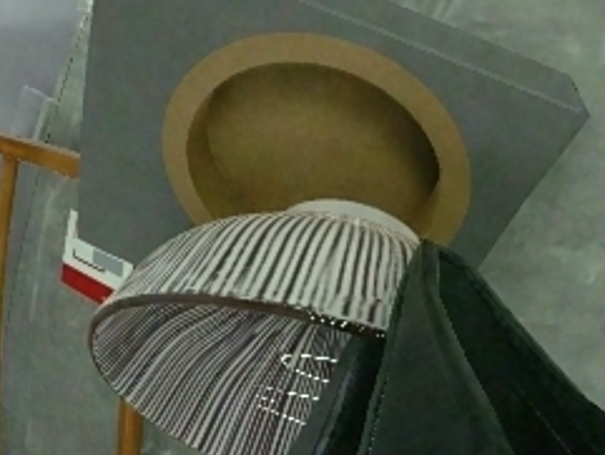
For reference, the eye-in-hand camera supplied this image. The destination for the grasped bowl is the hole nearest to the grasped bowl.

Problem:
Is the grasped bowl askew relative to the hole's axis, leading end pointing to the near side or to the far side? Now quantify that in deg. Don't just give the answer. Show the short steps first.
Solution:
If it were straight, the grasped bowl would be seen about 46° from end-on
It's seen about 52° from end-on
Its back end leans 52 - 46 = 6° to the far side, so its leading end points to the near side
=> 6° to the near side
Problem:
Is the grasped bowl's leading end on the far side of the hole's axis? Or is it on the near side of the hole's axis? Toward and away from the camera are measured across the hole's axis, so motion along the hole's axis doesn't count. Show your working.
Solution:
Leading end at [347, 254], hole at [308, 181]
Gap along the axis ≈ 2.9 mm
Pushed straight in, it lands at [348, 248]
Its miss has a component of 52.2 px to the far side
Scale that way ≈ 2.45 px/mm
Offset = 52.2 / 2.45 = 21.3 mm
=> Far side
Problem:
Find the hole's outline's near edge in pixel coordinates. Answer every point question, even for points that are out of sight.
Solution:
[338, 68]
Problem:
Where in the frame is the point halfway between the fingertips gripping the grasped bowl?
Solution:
[459, 297]
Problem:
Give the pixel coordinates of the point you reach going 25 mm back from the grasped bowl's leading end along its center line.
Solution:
[329, 321]
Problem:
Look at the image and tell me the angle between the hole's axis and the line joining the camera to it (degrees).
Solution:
40
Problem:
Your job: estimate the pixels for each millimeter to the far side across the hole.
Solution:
2.7
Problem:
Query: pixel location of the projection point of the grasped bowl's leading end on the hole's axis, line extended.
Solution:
[306, 187]
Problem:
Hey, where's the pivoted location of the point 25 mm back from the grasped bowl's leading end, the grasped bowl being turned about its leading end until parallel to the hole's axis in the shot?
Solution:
[332, 316]
